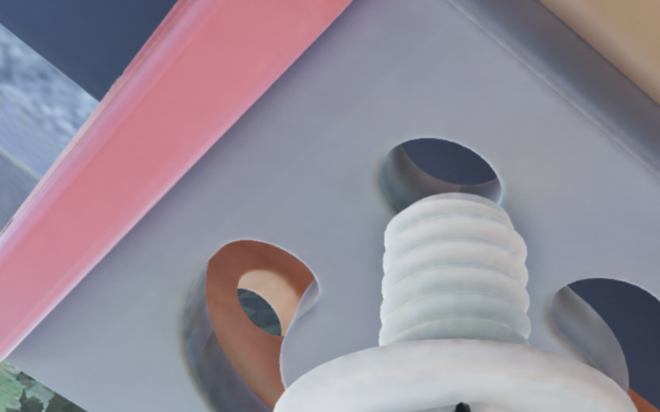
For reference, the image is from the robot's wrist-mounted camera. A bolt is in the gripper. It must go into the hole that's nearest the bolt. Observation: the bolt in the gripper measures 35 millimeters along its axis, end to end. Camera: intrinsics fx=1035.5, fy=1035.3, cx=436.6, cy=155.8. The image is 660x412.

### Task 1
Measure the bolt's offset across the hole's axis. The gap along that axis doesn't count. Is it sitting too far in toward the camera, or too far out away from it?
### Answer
Too far in toward the camera
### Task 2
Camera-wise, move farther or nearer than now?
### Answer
Farther
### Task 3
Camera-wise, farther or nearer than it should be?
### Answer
Nearer
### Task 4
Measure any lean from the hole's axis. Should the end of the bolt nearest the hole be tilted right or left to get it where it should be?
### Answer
right
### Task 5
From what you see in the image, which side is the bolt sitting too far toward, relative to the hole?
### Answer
The right
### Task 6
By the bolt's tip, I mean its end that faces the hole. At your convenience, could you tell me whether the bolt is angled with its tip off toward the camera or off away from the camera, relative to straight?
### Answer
Toward
